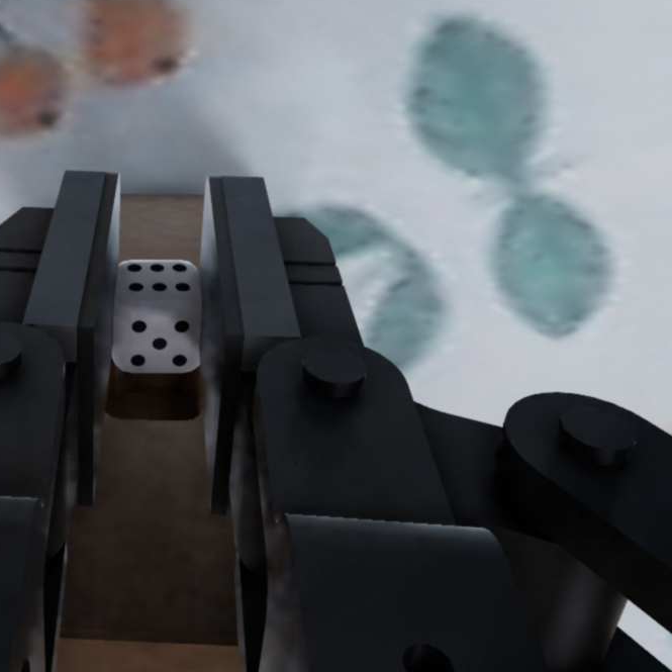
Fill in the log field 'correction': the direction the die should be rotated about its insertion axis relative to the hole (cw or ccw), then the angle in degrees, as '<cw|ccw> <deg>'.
cw 4

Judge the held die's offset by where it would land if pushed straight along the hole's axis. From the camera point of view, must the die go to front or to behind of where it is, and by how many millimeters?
To behind, 4.9 mm

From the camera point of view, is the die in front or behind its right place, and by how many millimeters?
In front, 4.9 mm

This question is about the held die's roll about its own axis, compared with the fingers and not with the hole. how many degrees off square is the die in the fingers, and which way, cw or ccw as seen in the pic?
5° ccw

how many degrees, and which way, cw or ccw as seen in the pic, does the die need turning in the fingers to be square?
5° cw

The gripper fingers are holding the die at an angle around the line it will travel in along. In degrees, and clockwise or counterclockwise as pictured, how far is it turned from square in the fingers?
5 degrees, counterclockwise
